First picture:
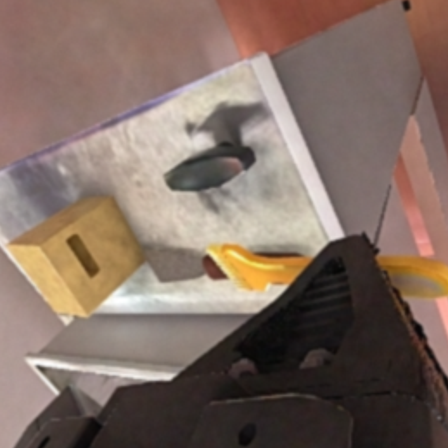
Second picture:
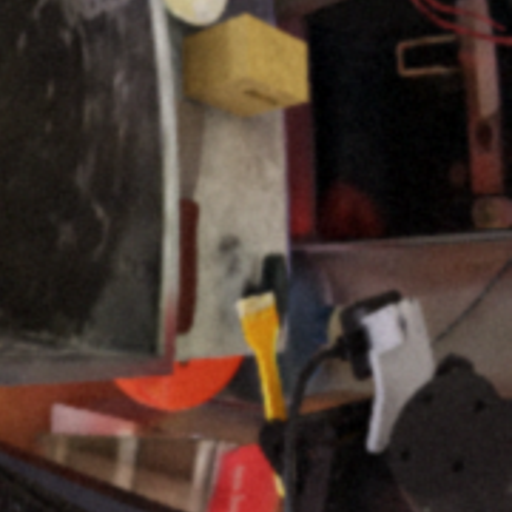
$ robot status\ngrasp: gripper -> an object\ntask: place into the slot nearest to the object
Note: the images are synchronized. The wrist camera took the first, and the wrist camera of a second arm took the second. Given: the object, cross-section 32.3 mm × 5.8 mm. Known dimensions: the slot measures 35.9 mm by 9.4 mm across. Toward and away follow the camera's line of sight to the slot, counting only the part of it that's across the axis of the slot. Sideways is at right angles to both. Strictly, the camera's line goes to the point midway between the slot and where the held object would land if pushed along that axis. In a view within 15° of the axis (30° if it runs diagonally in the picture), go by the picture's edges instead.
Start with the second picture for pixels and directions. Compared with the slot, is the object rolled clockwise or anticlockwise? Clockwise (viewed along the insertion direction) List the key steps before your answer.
Across its leading end, its midline runs from [237, 300] to [270, 293]
Matched to the slot, that would run from [239, 300] to [268, 293]
So it's rolled about 6° anticlockwise
So: anticlockwise

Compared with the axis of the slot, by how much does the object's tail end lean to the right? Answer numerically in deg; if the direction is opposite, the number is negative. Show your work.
Leading end at [254, 296]
50 mm back along its center line: [270, 375]
If it were straight, that would be at [243, 377]
The difference has a component of 26.2 px to the right
At about 1.45 px/mm, that's 26.2 / 1.45 = 18.1 mm
Its tail end leans asin(18.1 / 50) = 21° that way, so its leading end points to the left
So: 21

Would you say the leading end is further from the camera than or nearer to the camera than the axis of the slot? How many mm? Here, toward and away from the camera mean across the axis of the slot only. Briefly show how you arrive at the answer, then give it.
The second picture: leading end at [254, 296], slot at [263, 97]
The first picture: leading end at [225, 266], slot at [83, 255]
Let g be the gap along the axis, d the offset away from the second picture's camera, and s the offset to the right in the second picture
s ≈ 0.4 mm
In the second picture it looks 122.1 mm out along the axis: 0.95 g + 0.3 d = 122.1
In the first picture it looks 2.7 mm across the axis (down is positive): -1.0 d + 0.01 s = 2.7
Solving: g = 129.4 mm, d = -2.7 mm
So: 2.7 mm nearer
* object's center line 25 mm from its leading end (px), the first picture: [252, 268]
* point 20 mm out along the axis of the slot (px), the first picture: [101, 256]
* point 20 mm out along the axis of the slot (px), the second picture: [263, 127]
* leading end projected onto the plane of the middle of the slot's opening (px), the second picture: [264, 96]
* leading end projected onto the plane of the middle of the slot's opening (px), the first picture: [82, 259]
